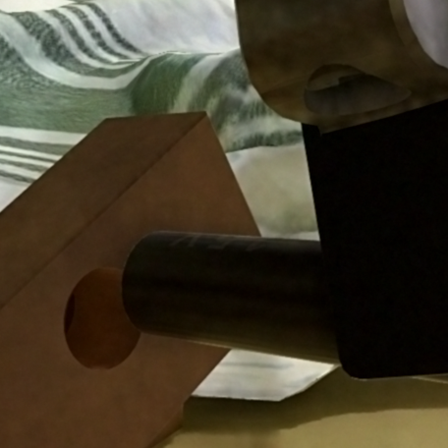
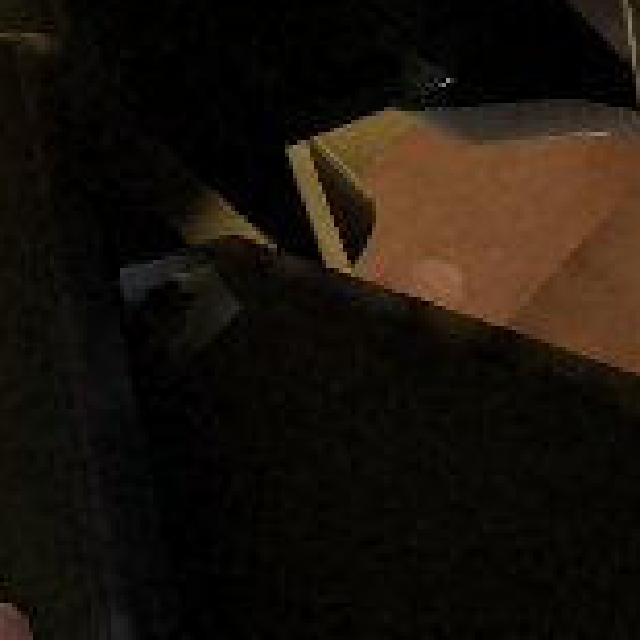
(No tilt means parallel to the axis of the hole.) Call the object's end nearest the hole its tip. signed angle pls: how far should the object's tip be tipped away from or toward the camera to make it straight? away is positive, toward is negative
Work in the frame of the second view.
+2°

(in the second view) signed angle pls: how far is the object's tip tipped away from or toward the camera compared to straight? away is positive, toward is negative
-2°

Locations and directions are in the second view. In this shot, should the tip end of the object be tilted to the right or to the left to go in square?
It should be tilted to the left.

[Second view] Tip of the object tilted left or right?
Right

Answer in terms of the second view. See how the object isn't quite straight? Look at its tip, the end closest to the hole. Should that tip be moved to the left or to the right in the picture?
Left

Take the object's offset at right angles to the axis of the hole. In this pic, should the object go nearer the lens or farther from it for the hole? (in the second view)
Farther
